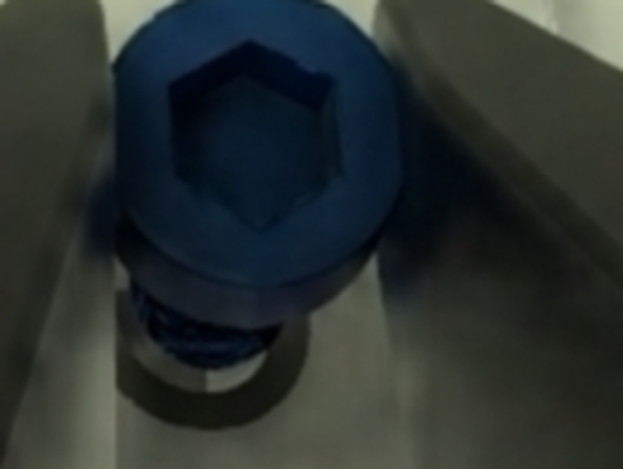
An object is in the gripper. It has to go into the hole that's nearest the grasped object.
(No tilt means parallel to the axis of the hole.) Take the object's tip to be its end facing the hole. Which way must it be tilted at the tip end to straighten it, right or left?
left
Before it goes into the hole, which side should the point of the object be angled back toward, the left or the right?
It should be angled back toward the left.
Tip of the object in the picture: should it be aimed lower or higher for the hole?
lower
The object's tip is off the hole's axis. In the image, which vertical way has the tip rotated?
Up
